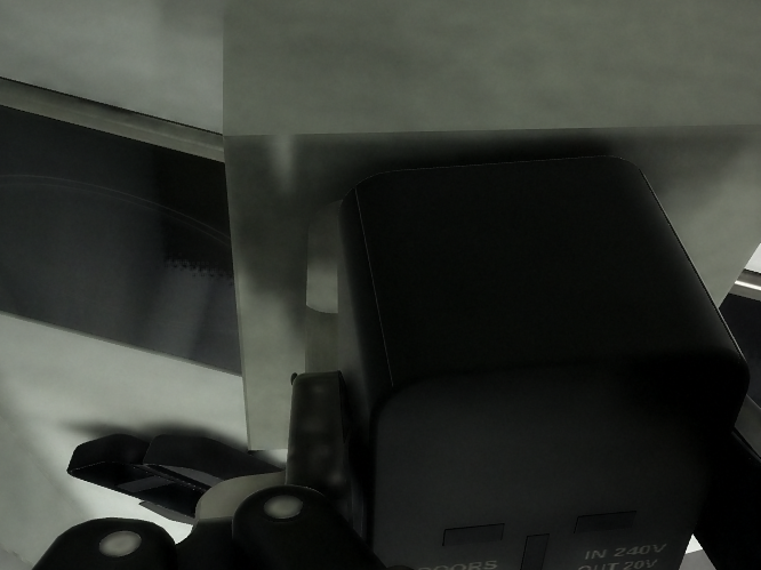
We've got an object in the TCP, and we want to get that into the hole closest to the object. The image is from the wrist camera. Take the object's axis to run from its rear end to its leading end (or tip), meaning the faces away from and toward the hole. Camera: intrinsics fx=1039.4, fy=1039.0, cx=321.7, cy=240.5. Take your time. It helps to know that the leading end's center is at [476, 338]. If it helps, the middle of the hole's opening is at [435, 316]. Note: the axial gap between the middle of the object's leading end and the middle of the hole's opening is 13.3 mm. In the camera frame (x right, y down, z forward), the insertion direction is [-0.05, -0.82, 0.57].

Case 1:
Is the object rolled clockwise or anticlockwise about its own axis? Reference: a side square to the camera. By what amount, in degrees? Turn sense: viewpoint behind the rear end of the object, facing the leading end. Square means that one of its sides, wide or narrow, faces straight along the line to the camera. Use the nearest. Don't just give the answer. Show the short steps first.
Across its leading end, its midline runs from [337, 349] to [613, 327]
Square to the camera, that would run from [342, 374] to [614, 300]
So it's rolled about 16° clockwise
Final answer: 16 deg clockwise

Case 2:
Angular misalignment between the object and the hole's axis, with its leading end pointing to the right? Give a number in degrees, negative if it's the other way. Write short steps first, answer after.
Leading end at [476, 338]
30 mm back along its center line: [518, 483]
If it were straight, that would be at [502, 507]
The difference has a component of 17.7 px to the right
At about 6.66 px/mm, that's 17.7 / 6.66 = 2.7 mm
Its rear end leans asin(2.7 / 30) = 5° that way, so its leading end points to the left
Final answer: -5

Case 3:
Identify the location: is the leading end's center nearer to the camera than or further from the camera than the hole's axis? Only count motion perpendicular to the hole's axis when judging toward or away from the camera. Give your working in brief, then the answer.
Leading end at [476, 338], hole at [435, 316]
Gap along the axis ≈ 13.3 mm
Pushed straight in, it lands at [466, 273]
Its miss has a component of 38.9 px nearer to the camera
Scale that way ≈ 2.83 px/mm
Offset = 38.9 / 2.83 = 13.7 mm
Final answer: nearer

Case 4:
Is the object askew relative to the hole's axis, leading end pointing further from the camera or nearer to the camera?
further

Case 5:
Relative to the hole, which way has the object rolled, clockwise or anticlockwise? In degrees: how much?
1 deg anticlockwise
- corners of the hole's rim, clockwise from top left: [308, 196], [614, 189], [525, 402], [303, 410]
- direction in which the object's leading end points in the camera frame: [-0.10, -0.65, 0.75]
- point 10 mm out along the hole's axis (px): [441, 363]
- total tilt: 14 deg
